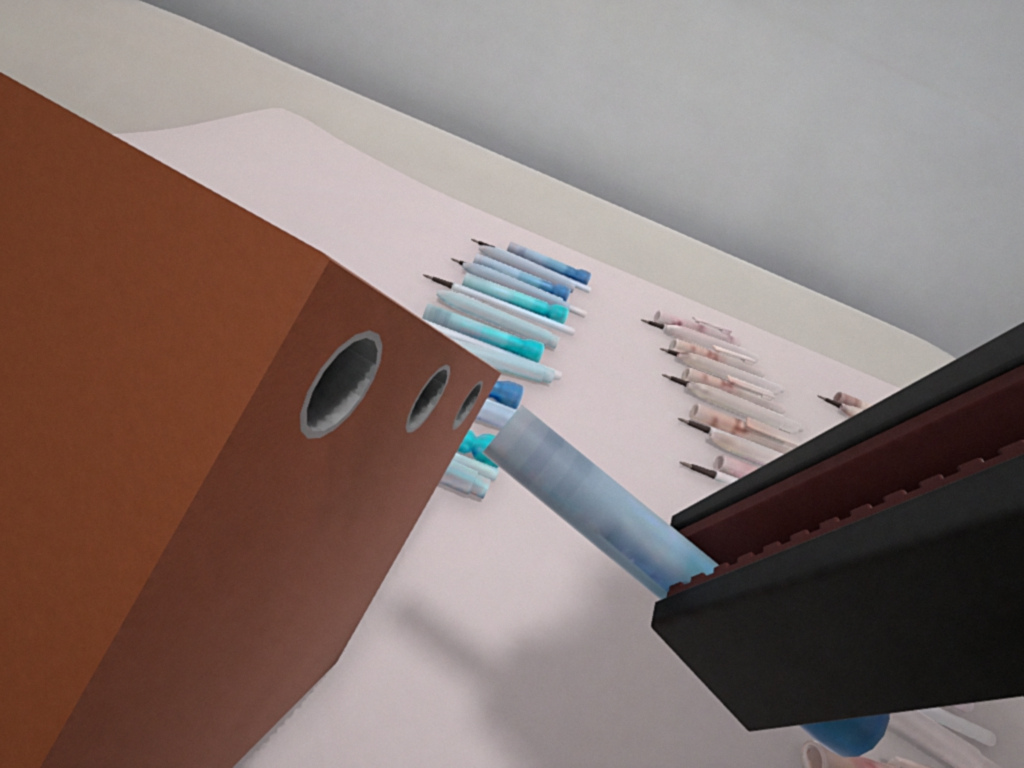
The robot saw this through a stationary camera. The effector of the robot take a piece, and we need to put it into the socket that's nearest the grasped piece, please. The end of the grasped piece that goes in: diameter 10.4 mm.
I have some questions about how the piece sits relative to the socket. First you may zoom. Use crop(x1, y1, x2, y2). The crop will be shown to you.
crop(360, 240, 770, 650)
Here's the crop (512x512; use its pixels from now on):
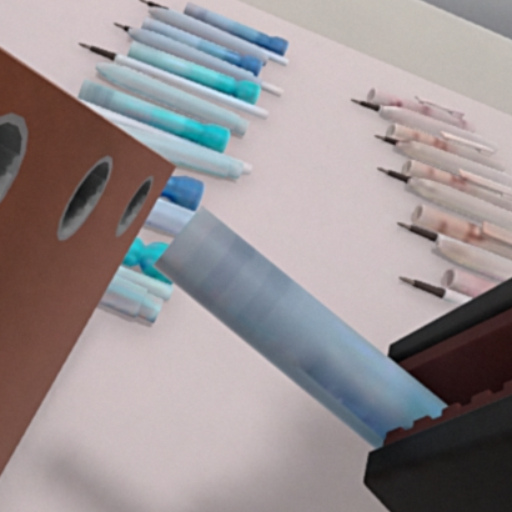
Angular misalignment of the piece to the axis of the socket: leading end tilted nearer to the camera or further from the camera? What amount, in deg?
6.7° nearer
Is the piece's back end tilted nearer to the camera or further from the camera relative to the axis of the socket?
further
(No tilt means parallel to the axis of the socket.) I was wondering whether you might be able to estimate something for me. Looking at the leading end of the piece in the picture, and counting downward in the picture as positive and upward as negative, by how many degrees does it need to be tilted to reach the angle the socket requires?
+9.0°
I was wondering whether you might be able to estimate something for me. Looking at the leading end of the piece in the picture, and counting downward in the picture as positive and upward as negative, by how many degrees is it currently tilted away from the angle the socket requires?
-9.0°
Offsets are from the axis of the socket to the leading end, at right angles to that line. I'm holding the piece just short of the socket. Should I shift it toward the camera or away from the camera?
I should shift it away from the camera.
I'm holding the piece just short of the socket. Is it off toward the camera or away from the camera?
It's off toward the camera.
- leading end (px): (177, 235)
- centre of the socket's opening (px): (85, 198)
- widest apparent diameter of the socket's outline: 84 px
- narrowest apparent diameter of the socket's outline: 22 px
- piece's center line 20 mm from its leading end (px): (292, 329)
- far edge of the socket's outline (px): (95, 203)
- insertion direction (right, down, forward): [-0.86, -0.49, 0.14]
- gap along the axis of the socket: 14 mm
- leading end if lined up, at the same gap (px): (171, 248)
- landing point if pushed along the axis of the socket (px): (90, 184)
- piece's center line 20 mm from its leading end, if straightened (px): (308, 311)
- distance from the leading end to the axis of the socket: 3 mm
